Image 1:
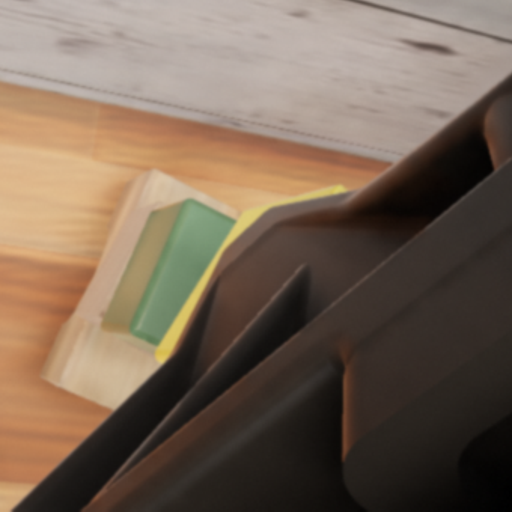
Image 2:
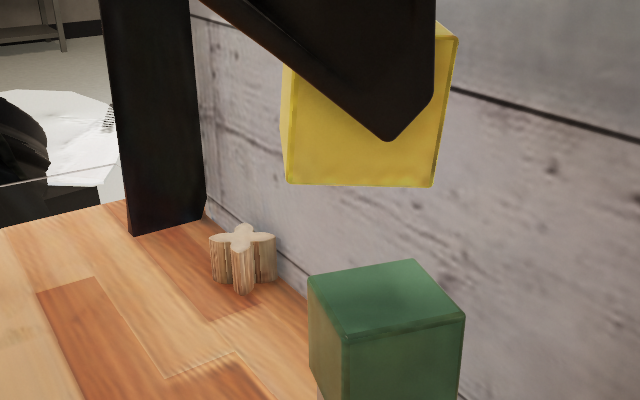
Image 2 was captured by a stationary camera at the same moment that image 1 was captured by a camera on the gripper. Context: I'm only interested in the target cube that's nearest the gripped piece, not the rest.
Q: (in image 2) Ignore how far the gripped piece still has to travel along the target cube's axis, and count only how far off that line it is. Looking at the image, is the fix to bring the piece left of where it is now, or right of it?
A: The fix is to bring it right.
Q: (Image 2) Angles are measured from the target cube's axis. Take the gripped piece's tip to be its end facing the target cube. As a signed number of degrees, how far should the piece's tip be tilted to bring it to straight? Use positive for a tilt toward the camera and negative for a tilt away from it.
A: +2°
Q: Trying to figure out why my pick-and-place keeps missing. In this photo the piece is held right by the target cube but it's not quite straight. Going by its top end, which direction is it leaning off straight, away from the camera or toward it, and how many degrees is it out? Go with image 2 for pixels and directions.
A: Toward the camera, 2°
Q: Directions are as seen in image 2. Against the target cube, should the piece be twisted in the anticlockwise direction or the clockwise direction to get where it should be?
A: anticlockwise
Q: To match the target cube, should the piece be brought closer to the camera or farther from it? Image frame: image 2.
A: Farther
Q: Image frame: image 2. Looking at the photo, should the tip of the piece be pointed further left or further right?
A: It should be pointed further right.
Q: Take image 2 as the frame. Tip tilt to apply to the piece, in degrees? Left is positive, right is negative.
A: -6°
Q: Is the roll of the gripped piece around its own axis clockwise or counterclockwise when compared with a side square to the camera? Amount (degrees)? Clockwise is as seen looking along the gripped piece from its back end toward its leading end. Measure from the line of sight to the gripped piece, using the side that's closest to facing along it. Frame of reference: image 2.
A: 11 degrees counterclockwise
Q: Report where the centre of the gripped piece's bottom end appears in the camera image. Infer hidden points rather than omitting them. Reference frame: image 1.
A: [264, 330]
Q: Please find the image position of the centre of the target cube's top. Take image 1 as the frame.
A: [221, 291]
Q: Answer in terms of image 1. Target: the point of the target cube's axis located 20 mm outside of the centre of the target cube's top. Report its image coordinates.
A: [258, 291]
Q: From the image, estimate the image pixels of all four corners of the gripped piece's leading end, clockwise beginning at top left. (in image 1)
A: [244, 206], [366, 307], [286, 461], [150, 356]
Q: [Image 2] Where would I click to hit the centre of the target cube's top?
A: [382, 292]
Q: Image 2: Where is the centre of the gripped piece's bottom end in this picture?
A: [350, 157]
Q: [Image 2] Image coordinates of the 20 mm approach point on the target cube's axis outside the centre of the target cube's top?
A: [384, 216]
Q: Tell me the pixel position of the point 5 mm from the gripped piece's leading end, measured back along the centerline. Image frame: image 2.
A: [352, 135]
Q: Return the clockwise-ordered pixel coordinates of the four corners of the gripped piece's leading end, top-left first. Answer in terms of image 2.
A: [278, 131], [402, 135], [434, 189], [285, 185]
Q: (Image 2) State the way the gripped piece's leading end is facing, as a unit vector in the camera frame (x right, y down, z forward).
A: [-0.08, 0.89, 0.45]
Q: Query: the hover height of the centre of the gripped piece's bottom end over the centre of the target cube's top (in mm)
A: 34.1
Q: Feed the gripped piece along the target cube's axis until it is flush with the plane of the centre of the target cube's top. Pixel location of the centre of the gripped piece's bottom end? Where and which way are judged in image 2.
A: [350, 294]
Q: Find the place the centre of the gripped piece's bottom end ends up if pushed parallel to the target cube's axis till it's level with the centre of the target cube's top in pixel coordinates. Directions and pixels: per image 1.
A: [199, 324]
